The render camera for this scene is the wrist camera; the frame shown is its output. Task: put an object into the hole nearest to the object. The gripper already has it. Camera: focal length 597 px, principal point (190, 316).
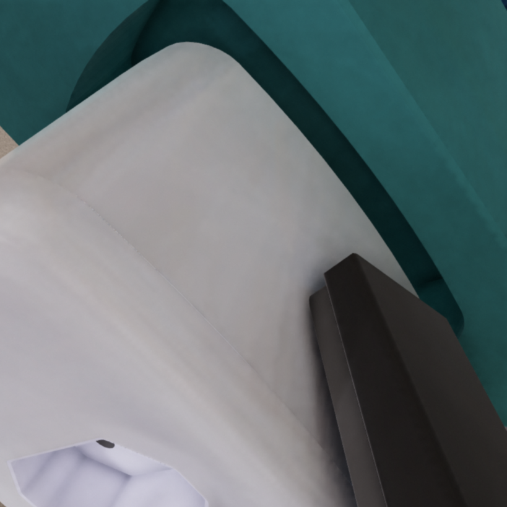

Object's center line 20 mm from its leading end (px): (185, 357)

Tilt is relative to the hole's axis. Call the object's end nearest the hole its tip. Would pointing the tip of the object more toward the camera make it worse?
No

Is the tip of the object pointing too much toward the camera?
No
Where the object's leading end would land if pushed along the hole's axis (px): (264, 237)
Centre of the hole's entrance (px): (246, 222)
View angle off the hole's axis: 54°
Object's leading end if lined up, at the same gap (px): (212, 266)
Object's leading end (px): (231, 282)

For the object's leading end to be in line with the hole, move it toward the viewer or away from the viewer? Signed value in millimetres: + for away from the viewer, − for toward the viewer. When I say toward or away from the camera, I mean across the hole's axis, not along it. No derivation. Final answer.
-1
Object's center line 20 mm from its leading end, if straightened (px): (170, 364)
